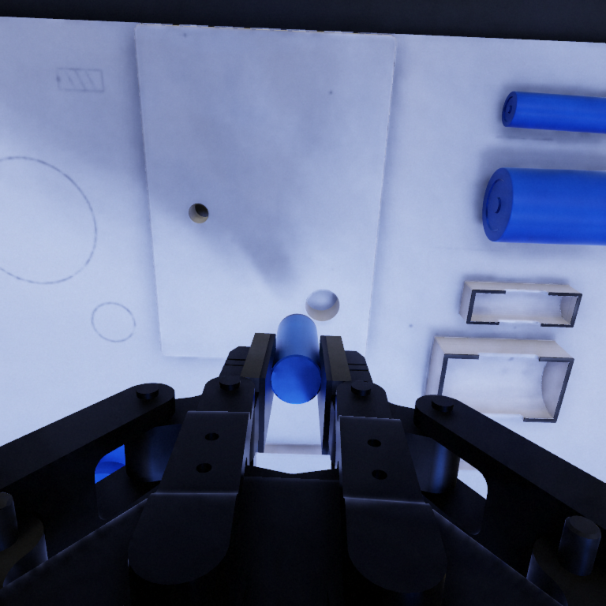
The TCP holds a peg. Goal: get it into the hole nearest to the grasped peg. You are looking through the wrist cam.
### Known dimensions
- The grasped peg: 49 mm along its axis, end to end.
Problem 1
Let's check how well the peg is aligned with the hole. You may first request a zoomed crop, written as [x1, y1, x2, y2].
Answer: [190, 190, 410, 410]
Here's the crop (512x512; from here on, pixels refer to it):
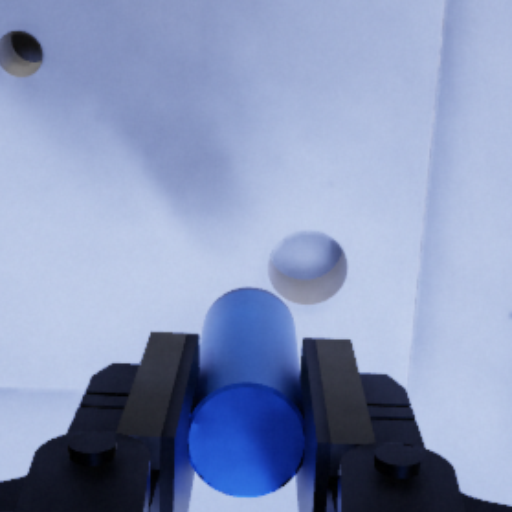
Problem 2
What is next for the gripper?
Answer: Tilt the peg's rear end 8° away from the camera, pivoting on its leading end. Shift the peg 11.7 mm right and 6.8 mm away from the camera. Then guide it straight in.
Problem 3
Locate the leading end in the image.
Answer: (249, 331)
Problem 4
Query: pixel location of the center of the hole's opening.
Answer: (307, 268)
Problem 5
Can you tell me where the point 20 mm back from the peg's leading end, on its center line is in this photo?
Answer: (247, 369)
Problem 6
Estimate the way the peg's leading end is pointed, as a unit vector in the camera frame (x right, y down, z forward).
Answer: [0.00, -0.24, 0.97]
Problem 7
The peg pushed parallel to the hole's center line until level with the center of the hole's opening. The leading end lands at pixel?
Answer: (251, 241)
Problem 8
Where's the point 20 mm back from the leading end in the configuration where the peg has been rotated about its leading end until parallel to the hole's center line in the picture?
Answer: (247, 386)
